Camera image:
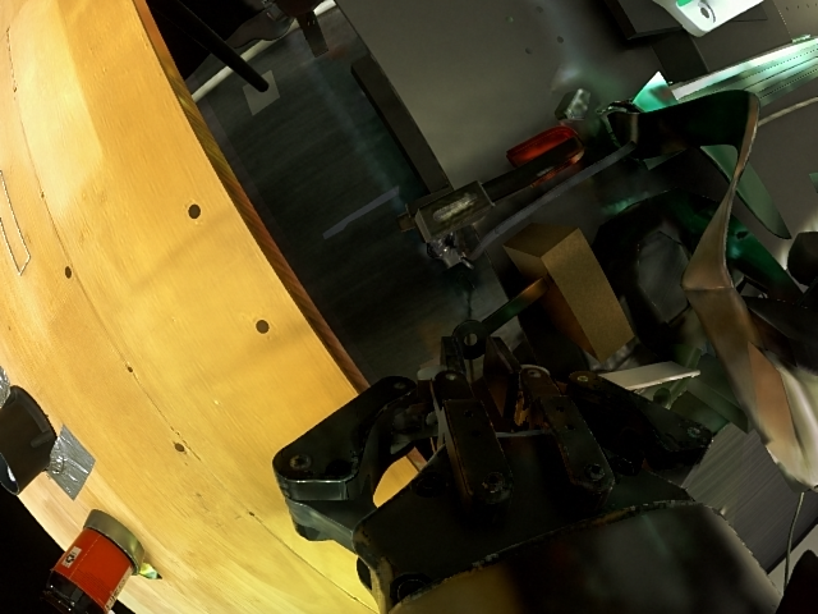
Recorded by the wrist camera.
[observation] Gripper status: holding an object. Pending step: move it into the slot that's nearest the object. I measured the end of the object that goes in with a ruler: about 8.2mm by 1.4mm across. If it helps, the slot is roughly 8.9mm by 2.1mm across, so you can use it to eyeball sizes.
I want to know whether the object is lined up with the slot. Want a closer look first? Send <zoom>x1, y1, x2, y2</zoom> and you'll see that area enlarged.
<zoom>470, 210, 600, 340</zoom>
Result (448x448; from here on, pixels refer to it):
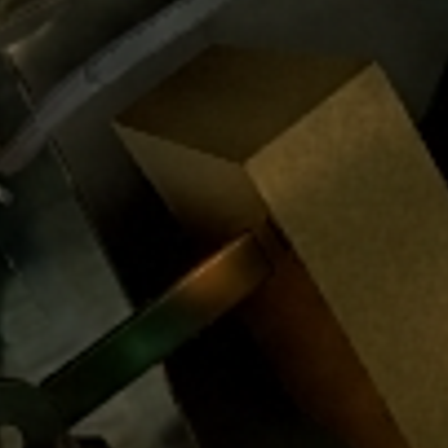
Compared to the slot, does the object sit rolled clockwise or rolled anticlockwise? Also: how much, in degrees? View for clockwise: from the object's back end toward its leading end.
Hard to tell from this view: somewhere between 12.0° clockwise and 23.0° anticlockwise. A closer look or another angle would help.
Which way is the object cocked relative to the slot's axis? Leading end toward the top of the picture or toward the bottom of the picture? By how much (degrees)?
up, 0.4°
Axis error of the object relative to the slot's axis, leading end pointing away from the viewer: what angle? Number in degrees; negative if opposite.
-0.4
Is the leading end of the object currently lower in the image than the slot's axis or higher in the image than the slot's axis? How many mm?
lower, 0.4 mm
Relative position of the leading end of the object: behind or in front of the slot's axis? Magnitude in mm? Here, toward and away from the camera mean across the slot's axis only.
Can't tell exactly from this view: probably between 0.0 mm and 11.0 mm behind. A closer look or another angle would help.
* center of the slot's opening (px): (278, 235)
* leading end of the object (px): (264, 249)
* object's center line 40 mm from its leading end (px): (34, 425)
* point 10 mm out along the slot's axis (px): (221, 279)
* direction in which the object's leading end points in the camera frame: [0.79, -0.60, -0.14]
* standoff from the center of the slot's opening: 1.9 mm
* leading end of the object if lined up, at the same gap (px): (267, 244)
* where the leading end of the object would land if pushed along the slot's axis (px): (275, 241)
